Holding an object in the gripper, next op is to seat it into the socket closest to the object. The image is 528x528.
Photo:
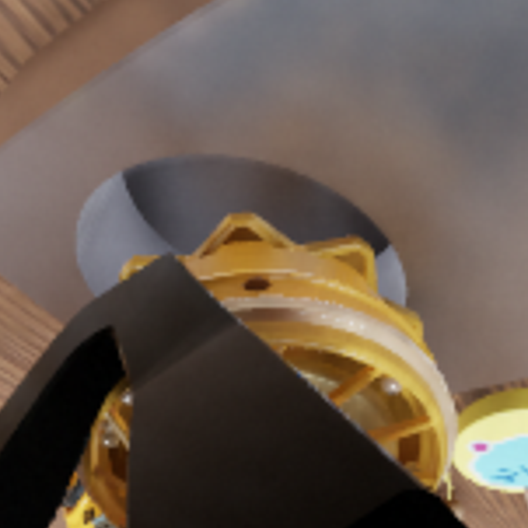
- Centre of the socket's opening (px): [234, 285]
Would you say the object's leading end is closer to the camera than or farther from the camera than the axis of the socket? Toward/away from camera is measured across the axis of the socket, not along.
Farther
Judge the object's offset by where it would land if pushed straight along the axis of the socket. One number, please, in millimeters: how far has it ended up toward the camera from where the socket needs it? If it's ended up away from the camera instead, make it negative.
-4.4 mm
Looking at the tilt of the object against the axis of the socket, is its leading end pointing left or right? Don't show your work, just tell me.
Left
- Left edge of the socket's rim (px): [73, 247]
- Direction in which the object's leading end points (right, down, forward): [-0.06, -0.65, 0.75]
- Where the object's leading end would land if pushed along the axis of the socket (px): [266, 310]
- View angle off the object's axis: 41 deg
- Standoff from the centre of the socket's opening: 8.7 mm
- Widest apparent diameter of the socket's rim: 337 px
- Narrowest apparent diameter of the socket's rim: 213 px
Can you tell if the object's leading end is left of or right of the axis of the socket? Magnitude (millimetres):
5.9 mm right
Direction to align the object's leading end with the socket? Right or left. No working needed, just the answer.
Left
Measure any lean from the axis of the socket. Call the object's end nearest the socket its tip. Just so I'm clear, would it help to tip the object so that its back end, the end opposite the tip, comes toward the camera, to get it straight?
No
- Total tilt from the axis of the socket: 19 deg
